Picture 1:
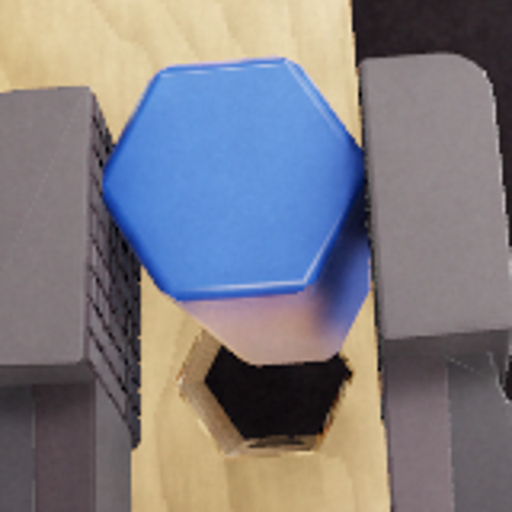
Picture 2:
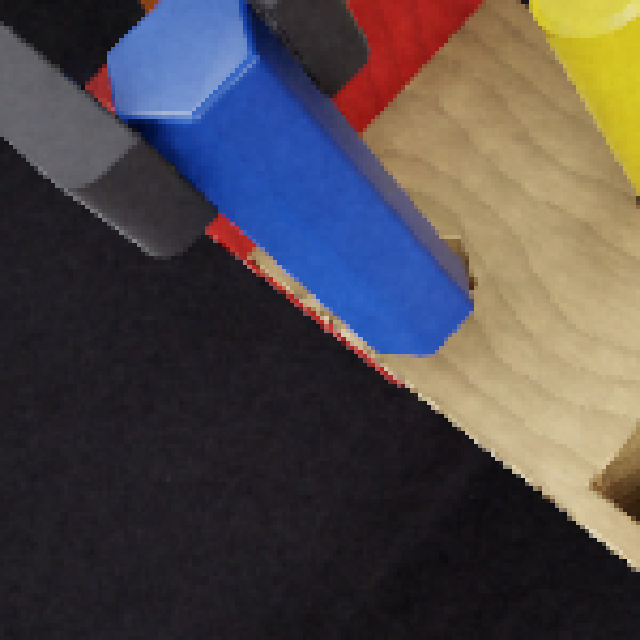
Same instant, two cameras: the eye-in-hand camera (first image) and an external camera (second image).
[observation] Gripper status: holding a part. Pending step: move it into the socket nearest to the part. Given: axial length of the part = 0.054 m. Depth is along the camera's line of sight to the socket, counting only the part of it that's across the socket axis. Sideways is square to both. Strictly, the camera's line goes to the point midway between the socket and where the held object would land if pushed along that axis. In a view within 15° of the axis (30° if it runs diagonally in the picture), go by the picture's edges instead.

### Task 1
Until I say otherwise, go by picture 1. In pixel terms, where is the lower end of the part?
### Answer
[285, 287]
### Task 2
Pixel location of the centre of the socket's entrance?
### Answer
[266, 379]
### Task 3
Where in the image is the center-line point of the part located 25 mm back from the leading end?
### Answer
[266, 248]
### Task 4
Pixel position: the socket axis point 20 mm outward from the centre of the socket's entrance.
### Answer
[255, 382]
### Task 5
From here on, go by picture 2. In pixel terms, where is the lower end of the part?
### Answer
[419, 306]
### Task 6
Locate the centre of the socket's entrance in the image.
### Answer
[417, 285]
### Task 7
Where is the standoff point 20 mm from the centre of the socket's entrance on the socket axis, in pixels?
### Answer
[342, 210]
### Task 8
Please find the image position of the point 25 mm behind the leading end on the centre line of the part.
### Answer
[328, 211]
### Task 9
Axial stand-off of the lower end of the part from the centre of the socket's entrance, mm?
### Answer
7 mm
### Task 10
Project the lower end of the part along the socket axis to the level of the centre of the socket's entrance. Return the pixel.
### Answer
[443, 330]
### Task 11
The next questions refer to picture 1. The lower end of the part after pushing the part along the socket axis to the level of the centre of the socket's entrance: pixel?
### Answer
[288, 291]
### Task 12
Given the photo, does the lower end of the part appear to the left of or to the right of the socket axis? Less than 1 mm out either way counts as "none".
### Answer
Right
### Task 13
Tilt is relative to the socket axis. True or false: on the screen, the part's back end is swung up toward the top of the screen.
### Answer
True
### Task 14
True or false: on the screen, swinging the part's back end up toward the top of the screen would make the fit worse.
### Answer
True
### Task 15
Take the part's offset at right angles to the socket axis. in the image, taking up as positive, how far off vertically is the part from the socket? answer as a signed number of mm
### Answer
+9 mm
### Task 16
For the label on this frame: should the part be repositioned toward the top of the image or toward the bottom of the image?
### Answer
Bottom
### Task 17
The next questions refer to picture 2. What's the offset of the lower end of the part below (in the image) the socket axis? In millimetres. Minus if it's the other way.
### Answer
2
